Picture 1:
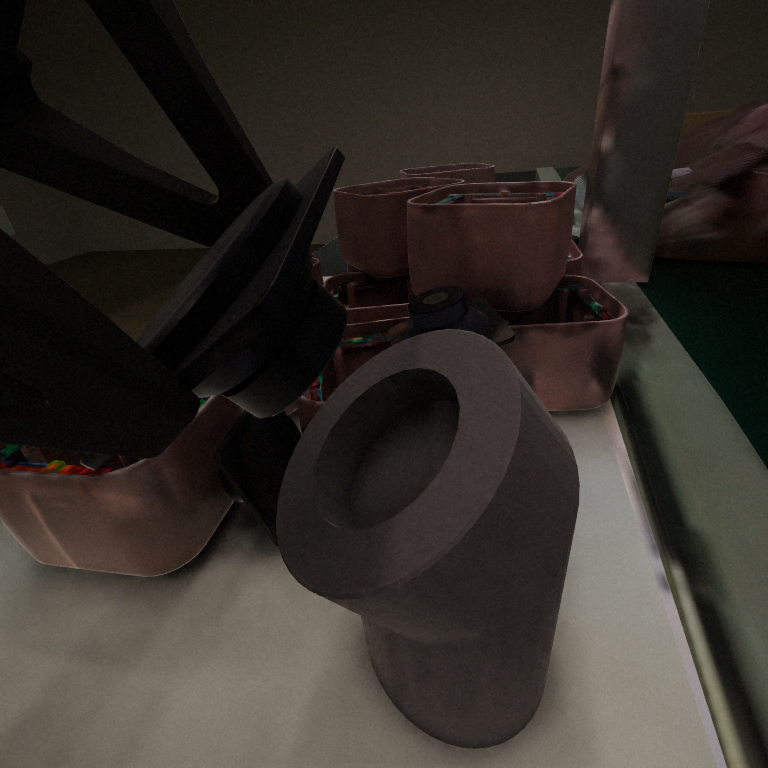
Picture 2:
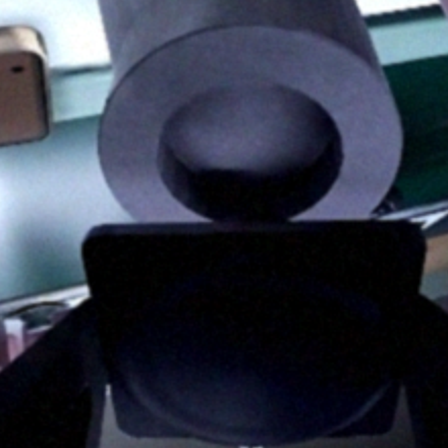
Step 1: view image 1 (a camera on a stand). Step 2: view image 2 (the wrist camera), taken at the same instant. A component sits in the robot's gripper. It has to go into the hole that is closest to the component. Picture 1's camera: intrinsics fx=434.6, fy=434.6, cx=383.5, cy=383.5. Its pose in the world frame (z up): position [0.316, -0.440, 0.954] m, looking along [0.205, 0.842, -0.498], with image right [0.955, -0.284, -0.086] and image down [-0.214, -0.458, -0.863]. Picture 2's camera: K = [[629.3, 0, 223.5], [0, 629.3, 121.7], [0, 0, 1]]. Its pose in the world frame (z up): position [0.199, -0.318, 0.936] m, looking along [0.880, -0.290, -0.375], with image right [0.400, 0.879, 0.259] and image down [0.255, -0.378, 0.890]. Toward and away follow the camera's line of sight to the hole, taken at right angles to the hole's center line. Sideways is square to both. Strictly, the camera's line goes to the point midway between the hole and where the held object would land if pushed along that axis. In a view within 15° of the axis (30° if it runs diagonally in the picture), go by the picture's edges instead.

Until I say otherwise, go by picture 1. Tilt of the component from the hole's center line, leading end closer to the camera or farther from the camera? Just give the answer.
closer
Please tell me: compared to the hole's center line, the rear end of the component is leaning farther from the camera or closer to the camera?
farther
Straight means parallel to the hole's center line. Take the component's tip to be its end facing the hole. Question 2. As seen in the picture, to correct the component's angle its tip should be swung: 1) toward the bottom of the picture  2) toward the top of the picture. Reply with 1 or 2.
1
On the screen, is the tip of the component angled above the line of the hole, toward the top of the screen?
Yes
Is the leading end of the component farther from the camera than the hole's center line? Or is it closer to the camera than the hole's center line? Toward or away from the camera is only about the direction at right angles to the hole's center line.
closer
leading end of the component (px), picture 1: (300, 360)
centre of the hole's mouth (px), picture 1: (379, 440)
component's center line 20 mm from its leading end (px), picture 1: (214, 294)
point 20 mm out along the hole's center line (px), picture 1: (322, 392)
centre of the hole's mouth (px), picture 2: (249, 159)
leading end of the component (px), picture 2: (251, 264)
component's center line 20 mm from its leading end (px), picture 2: (254, 348)
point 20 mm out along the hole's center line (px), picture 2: (250, 220)
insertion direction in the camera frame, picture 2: [0.01, -0.59, 0.81]
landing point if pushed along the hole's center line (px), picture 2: (248, 168)
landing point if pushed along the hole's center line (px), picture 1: (389, 437)
